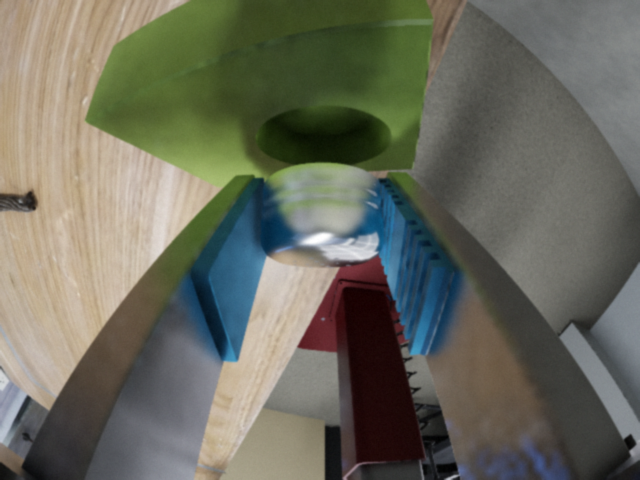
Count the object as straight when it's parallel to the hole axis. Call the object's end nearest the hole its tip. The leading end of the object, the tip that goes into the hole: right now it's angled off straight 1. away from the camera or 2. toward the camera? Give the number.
1
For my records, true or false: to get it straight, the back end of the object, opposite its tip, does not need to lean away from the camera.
False
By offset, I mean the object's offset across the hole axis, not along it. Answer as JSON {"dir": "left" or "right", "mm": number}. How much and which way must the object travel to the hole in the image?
{"dir": "right", "mm": 0.6}
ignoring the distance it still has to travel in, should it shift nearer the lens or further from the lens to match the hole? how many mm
nearer the lens, 5.6 mm
